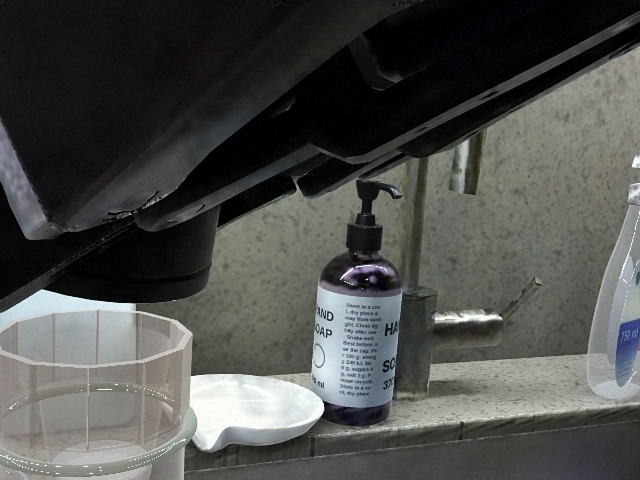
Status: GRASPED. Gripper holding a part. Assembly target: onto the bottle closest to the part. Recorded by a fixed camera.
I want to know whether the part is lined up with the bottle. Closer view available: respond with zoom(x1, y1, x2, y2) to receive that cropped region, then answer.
zoom(0, 200, 280, 480)
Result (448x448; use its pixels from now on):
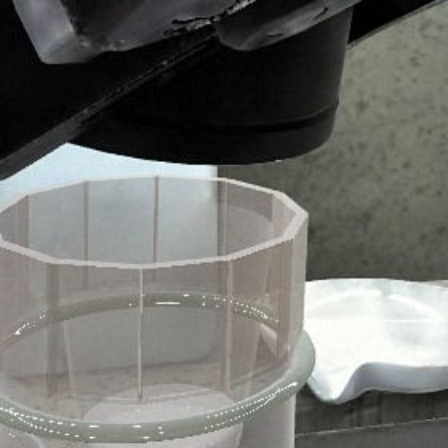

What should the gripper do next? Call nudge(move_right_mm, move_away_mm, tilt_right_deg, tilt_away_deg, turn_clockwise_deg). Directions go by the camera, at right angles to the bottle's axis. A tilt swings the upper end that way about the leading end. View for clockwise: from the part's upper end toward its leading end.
nudge(-0.2, -0.6, -9, 8, 0)

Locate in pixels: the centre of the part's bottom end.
(154, 93)

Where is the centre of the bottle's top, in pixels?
(150, 215)

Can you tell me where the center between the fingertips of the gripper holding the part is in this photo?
(77, 64)

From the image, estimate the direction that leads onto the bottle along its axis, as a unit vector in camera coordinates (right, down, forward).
[-0.07, 0.98, 0.16]

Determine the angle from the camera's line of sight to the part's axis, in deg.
71

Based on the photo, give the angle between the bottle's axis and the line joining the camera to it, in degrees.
73

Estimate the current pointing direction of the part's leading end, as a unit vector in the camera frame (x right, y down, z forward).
[-0.25, 0.94, 0.24]

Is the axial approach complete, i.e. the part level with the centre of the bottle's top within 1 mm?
No

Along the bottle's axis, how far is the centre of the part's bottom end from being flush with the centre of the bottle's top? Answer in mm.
14.1 mm

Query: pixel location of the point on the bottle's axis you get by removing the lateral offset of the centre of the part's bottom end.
(153, 94)

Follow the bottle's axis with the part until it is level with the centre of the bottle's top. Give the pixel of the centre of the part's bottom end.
(152, 213)

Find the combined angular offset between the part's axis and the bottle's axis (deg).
12
